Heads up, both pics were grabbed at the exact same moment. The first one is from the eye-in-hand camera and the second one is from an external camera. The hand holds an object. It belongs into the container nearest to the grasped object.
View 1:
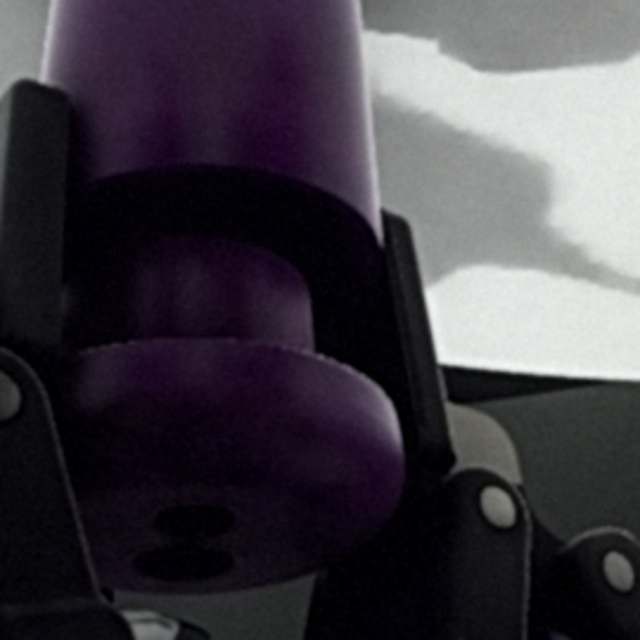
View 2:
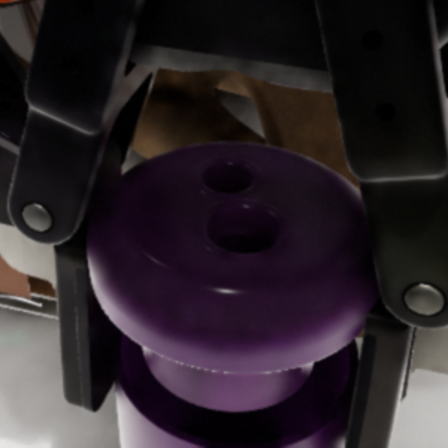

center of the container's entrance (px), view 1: x=200, y=269
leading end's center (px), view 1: x=185, y=305
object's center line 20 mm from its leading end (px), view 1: x=187, y=460
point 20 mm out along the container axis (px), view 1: x=196, y=426
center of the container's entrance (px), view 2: x=233, y=346
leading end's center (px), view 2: x=227, y=344
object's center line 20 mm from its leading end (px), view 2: x=232, y=255
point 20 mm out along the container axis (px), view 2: x=236, y=266
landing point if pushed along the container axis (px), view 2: x=226, y=358
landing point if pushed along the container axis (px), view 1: x=186, y=278
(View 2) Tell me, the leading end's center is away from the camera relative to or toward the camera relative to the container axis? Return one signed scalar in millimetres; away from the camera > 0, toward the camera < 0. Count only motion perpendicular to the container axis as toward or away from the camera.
-2.6
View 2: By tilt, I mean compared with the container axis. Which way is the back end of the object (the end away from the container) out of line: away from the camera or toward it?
Away from the camera
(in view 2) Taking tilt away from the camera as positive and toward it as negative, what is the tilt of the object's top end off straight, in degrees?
+4°
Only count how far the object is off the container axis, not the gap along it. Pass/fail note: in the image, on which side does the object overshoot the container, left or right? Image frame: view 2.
Left
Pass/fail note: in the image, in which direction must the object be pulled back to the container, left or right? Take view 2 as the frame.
Right
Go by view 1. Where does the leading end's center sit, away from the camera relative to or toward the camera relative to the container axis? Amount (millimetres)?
2.3 mm away
